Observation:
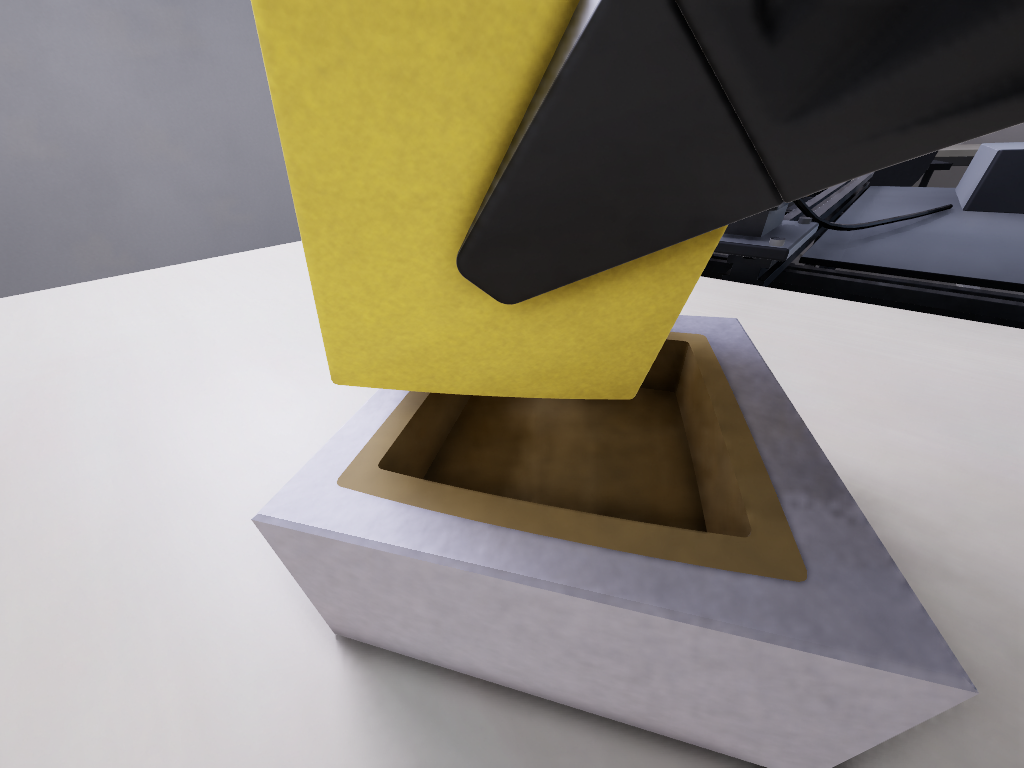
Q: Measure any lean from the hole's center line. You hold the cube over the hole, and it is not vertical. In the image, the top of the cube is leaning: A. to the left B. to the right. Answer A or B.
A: B
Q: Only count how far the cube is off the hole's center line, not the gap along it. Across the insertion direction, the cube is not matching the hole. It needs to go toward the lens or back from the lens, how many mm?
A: Toward the lens, 19.3 mm.
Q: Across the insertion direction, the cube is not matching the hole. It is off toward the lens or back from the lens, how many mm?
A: Back from the lens, 19.3 mm.
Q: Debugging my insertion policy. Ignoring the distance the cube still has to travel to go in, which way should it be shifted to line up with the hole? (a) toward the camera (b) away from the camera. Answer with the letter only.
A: a
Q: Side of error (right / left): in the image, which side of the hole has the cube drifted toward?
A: Left
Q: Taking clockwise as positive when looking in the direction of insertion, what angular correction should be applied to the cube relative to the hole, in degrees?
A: 21°
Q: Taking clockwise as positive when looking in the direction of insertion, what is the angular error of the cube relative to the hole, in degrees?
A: -21°
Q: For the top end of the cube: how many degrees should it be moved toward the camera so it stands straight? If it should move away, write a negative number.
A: -7°
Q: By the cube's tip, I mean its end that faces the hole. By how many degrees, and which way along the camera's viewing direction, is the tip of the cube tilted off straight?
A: 7° away from the camera
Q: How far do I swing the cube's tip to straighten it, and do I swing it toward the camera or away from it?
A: 7°, toward the camera
